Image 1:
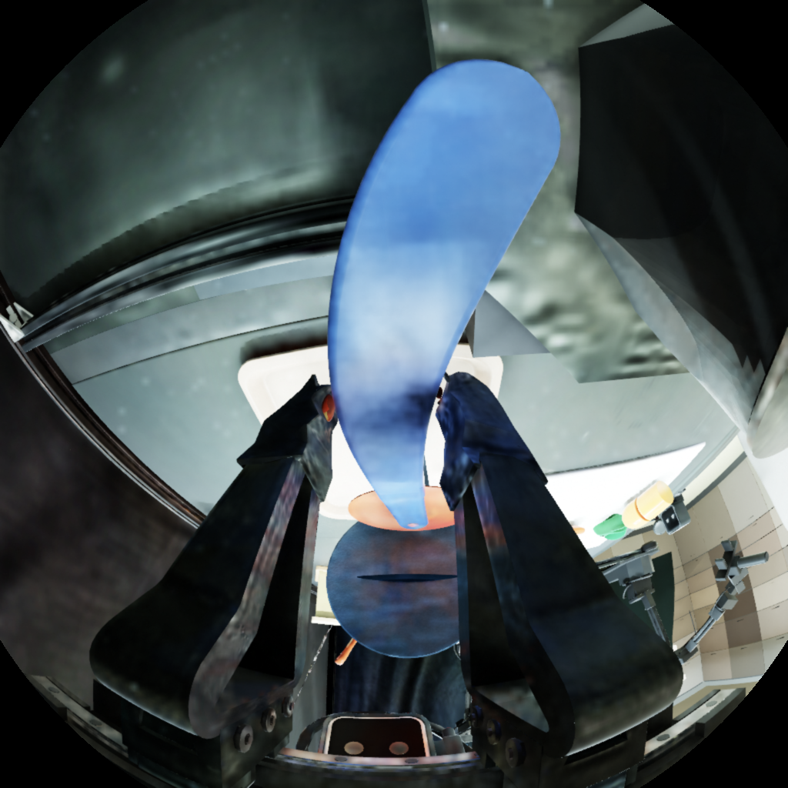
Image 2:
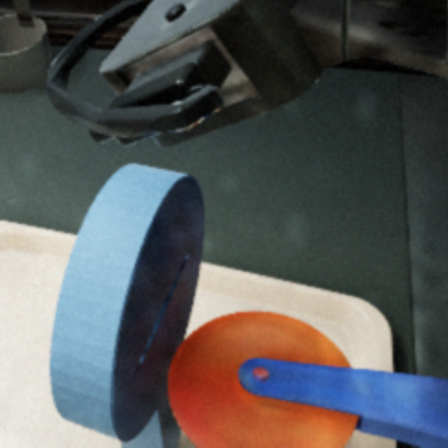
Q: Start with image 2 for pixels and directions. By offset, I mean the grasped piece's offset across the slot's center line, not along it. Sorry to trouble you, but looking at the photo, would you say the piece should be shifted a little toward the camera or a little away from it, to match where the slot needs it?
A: toward

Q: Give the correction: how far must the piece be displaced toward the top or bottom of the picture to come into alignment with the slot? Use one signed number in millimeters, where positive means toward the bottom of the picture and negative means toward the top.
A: -16.1 mm

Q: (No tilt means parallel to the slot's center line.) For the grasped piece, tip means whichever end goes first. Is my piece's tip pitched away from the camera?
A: Yes.

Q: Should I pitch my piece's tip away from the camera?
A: No.
